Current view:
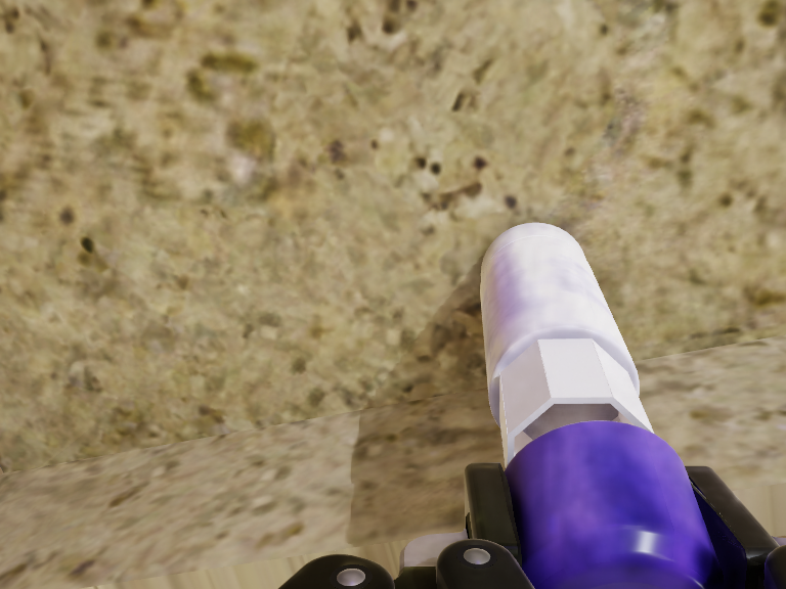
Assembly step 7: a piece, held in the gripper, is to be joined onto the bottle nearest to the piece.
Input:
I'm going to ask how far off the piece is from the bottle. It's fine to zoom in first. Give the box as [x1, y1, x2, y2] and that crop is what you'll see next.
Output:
[390, 239, 740, 589]
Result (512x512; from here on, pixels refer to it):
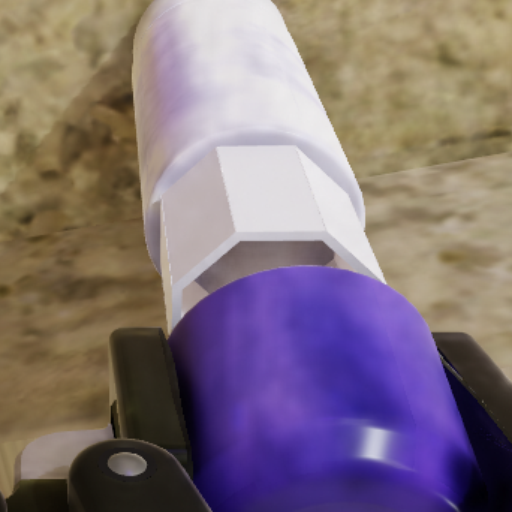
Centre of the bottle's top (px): (278, 322)
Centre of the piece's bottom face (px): (292, 362)
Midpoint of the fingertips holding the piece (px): (284, 387)
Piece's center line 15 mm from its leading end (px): (313, 450)
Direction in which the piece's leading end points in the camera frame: [0.03, -0.53, 0.85]
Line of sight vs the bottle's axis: 34°
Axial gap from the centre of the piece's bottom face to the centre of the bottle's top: 7.1 mm
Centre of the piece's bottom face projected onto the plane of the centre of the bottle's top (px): (284, 332)
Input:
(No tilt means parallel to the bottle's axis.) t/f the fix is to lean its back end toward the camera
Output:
true
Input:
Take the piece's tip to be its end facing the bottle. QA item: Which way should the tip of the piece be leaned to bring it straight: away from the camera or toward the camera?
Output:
The tip should be leaned 10° away from the camera.
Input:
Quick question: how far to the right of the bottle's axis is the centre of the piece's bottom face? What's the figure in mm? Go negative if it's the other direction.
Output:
+0.5
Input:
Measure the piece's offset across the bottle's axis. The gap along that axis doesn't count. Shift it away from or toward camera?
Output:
Toward
